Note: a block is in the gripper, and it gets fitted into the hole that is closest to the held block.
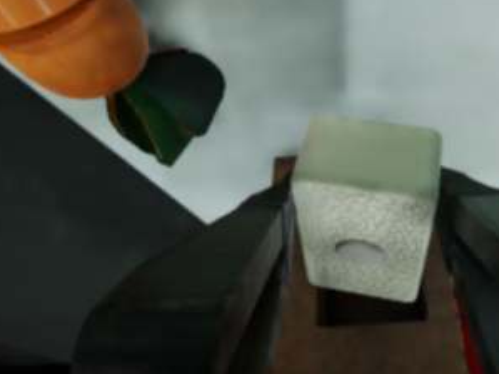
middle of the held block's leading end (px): (366, 263)
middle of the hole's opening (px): (370, 286)
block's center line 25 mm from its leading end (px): (365, 232)
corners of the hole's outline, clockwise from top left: (317, 256), (420, 249), (429, 320), (315, 327)
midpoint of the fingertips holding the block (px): (362, 173)
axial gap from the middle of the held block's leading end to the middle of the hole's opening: 25.1 mm
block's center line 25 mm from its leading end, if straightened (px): (361, 236)
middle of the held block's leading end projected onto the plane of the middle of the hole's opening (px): (370, 286)

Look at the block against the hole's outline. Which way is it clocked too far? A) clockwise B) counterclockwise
A

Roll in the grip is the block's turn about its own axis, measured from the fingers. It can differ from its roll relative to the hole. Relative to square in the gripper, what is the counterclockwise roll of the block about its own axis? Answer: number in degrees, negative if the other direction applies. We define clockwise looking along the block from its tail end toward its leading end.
-13

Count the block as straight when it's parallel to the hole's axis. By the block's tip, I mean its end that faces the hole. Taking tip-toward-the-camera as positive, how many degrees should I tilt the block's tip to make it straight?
-2 degrees

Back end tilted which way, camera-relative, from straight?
Away from the camera.

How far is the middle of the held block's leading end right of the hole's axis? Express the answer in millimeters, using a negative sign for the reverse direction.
0.2
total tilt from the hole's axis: 4°
